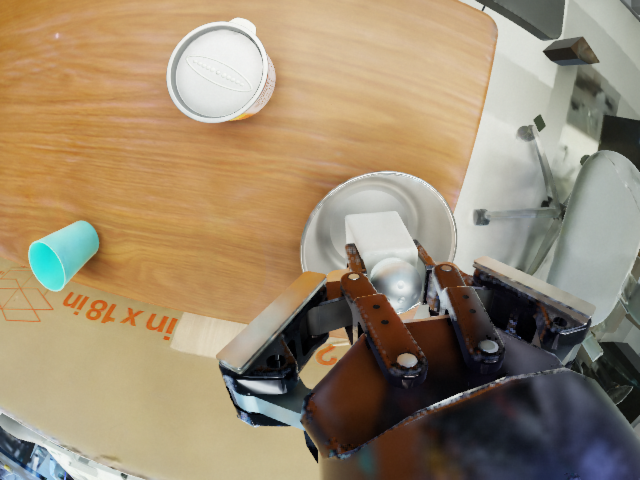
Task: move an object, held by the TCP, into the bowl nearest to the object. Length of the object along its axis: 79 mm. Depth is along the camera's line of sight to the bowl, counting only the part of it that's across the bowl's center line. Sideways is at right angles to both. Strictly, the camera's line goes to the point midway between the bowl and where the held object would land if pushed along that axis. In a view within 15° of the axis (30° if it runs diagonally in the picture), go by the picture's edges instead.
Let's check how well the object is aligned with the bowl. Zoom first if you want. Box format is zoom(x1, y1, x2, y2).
zoom(140, 10, 530, 400)
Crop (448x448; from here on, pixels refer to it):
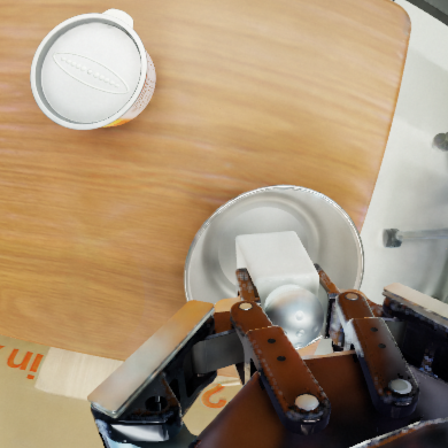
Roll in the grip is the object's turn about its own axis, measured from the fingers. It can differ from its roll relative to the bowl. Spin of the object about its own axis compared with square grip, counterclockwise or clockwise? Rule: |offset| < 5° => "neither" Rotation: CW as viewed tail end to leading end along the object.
neither
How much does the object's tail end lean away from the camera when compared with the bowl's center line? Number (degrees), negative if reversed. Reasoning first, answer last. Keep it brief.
If it were straight, the object would be seen about 25° from end-on
It's seen about 23° from end-on
Its tail end leans 25 - 23 = 2° towards the camera, so its leading end points away from the camera
Answer: -2
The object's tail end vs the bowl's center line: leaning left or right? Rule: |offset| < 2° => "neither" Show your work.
Leading end at [266, 261]
50 mm back along its center line: [284, 299]
If it were straight, that would be at [287, 302]
The difference has a component of 1.3 px left
At about 2.16 px/mm, that's 1.3 / 2.16 = 0.6 mm
Its tail end leans asin(0.6 / 50) = 1° that way, so its leading end points right
Answer: neither
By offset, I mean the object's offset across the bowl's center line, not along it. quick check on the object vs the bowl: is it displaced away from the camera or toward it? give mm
toward the camera, 18.6 mm
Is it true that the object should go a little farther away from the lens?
Yes
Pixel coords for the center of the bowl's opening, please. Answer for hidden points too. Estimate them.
[279, 279]
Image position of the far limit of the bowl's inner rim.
[310, 342]
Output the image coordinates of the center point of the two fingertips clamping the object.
[277, 283]
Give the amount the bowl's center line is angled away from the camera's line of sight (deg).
29°
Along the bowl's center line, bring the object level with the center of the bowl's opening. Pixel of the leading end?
[264, 257]
